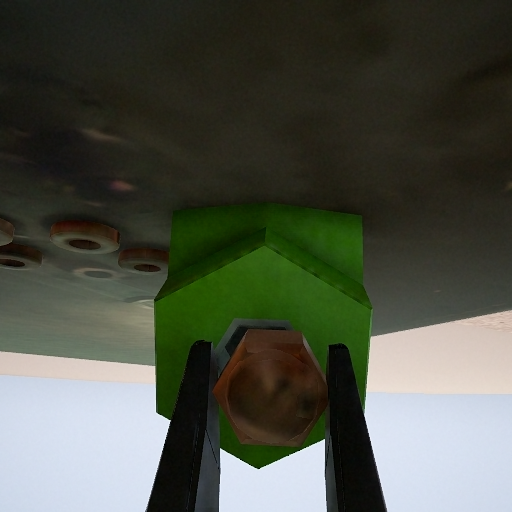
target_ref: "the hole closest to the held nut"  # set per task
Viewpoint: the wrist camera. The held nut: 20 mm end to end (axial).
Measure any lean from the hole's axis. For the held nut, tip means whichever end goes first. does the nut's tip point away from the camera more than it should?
yes

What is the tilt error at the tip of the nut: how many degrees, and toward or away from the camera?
12.8° away from the camera

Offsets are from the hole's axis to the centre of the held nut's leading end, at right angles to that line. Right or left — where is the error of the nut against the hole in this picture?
Right

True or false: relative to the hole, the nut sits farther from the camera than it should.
False

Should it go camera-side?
No.

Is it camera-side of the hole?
Yes.
